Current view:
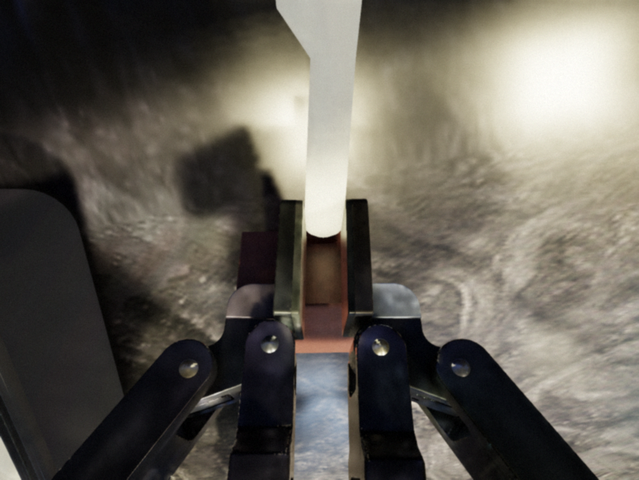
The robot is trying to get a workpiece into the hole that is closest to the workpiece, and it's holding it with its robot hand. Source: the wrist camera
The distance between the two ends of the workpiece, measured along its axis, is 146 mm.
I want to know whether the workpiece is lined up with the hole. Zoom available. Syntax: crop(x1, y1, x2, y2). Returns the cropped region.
crop(260, 160, 390, 290)
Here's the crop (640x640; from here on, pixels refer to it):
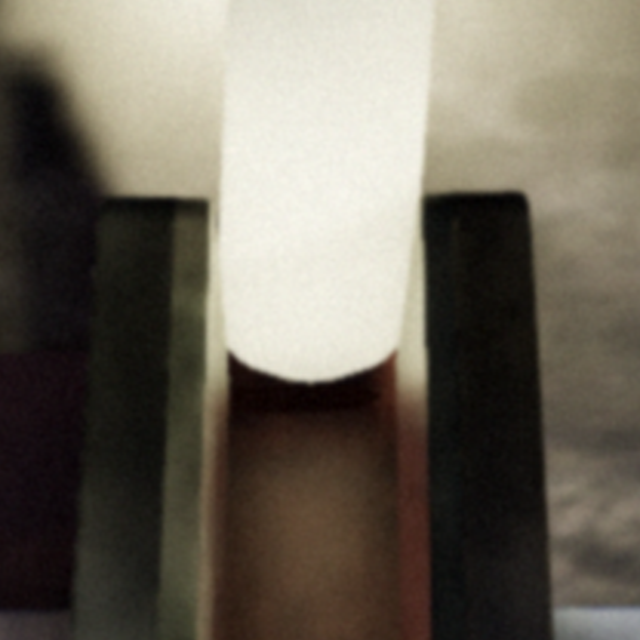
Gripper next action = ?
Shift the workpiece 2.0 mm left and 0.7 mm to the far side. Then slide it straight in.
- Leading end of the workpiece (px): (314, 372)
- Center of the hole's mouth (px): (285, 400)
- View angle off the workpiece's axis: 30.9°
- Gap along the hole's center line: 4.9 mm
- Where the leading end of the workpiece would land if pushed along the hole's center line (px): (314, 409)
